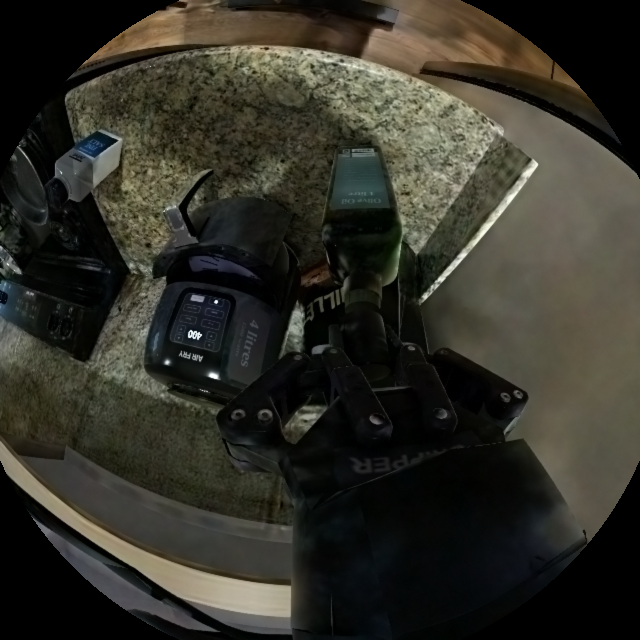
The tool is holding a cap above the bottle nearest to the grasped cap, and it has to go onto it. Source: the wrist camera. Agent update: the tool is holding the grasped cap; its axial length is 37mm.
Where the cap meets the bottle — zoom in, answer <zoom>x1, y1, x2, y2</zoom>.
<zoom>280, 240, 430, 390</zoom>
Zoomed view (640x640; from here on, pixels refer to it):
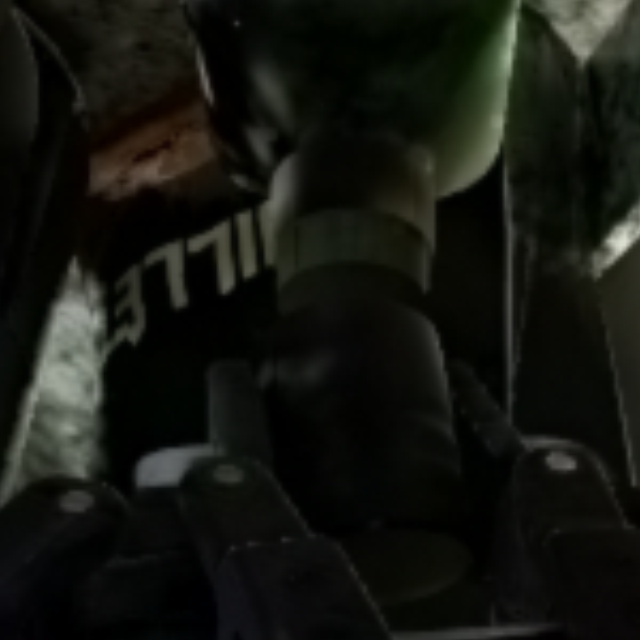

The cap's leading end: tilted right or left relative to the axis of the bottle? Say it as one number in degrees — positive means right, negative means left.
-8

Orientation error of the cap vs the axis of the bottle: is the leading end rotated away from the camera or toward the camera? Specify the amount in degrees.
away, 5°

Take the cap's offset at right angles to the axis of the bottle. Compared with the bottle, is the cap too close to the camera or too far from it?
Too close

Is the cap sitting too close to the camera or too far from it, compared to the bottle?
Too close

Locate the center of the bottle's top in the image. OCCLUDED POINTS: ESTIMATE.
[351, 305]

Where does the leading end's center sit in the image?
[343, 356]

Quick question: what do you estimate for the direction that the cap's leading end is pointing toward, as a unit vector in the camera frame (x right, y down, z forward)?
[-0.02, -0.81, 0.59]

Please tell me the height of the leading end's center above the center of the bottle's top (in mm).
18.6 mm

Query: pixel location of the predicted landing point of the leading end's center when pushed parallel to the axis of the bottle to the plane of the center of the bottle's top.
[345, 262]

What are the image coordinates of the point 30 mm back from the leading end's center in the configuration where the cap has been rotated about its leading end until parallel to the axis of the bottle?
[337, 533]

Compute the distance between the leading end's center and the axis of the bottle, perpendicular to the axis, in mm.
13.4 mm
